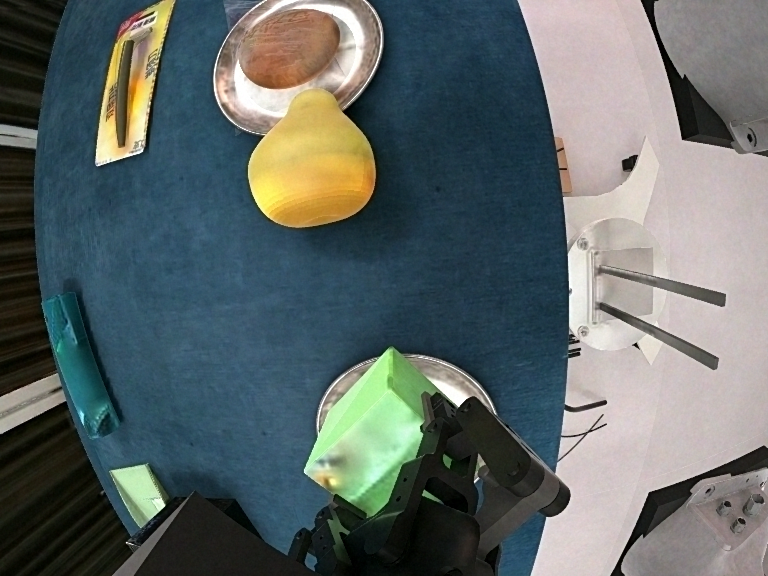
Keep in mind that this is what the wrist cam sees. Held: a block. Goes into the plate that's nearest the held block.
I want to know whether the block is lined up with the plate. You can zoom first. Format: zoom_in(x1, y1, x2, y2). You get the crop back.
zoom_in(190, 126, 640, 576)
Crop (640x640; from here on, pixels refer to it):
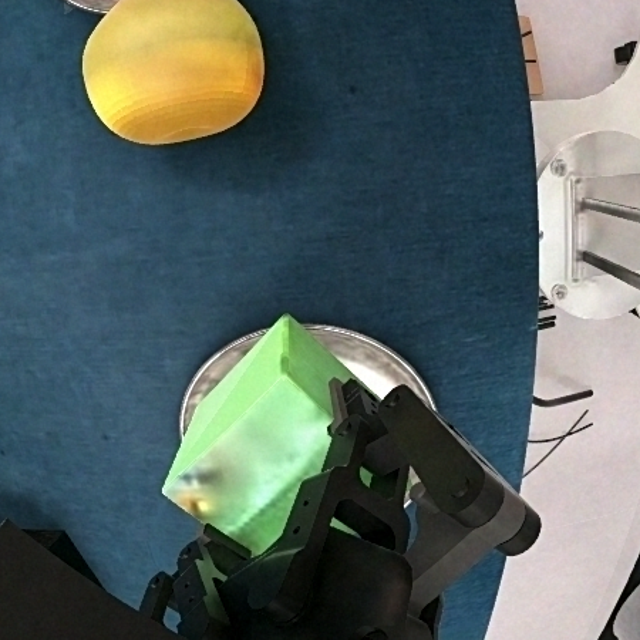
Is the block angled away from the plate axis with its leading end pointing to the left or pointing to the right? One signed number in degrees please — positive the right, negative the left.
-7
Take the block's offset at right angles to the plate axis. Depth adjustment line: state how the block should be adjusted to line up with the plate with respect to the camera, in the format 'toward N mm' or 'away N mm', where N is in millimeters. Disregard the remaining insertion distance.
away 27.5 mm
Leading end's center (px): [290, 405]
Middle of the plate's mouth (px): [307, 447]
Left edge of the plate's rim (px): [183, 420]
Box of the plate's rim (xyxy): [183, 330, 435, 536]
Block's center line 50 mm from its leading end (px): [292, 465]
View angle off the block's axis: 29°
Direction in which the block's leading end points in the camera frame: [0.01, -0.15, 0.99]
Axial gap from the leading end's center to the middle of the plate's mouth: 7.0 mm
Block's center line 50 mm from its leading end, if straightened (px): [275, 465]
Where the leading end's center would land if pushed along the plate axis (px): [292, 398]
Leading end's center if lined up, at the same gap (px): [305, 454]
